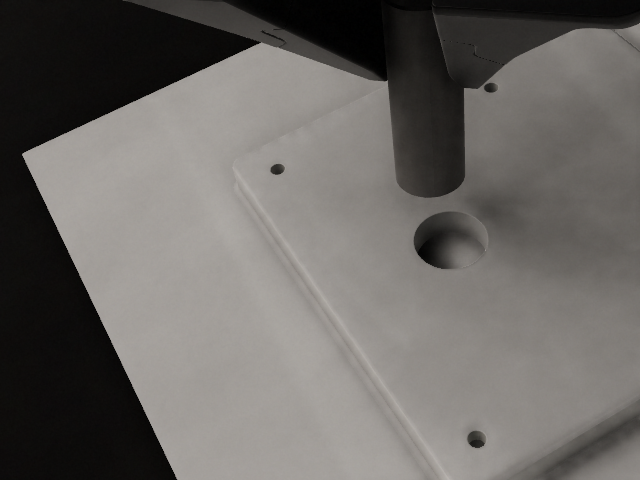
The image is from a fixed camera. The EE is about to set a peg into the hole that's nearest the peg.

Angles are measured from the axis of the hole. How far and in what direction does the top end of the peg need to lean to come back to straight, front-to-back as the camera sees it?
6.9° toward the camera

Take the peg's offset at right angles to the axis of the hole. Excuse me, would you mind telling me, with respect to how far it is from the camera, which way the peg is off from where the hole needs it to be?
Too far from the camera

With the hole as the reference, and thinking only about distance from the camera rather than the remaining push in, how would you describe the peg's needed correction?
Closer to the camera

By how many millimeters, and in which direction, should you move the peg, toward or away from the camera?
8.7 mm toward the camera

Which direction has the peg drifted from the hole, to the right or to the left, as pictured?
It has drifted to the left.

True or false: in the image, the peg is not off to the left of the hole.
False

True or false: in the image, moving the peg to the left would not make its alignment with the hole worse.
False
